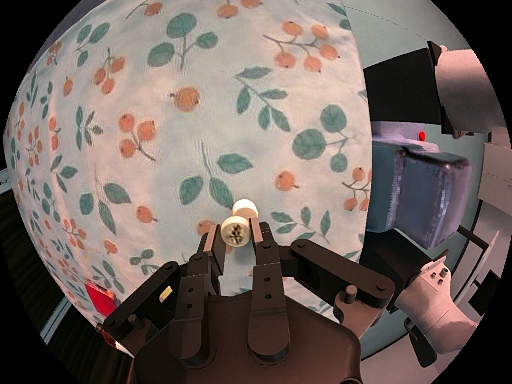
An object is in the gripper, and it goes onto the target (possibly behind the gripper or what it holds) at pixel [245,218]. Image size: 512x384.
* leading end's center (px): [236, 228]
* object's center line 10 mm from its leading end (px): [236, 235]
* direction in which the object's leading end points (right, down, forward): [-0.08, -0.29, 0.95]
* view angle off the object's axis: 29°
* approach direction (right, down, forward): [-0.09, -0.32, 0.94]
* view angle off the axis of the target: 27°
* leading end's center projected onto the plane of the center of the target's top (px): [236, 216]
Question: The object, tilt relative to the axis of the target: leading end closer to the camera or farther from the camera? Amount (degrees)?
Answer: farther, 2°
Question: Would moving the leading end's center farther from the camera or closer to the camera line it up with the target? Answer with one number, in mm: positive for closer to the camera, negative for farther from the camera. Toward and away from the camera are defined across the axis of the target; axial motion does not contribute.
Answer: -2.3
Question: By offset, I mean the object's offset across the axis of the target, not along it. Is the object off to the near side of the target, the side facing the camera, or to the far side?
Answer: near
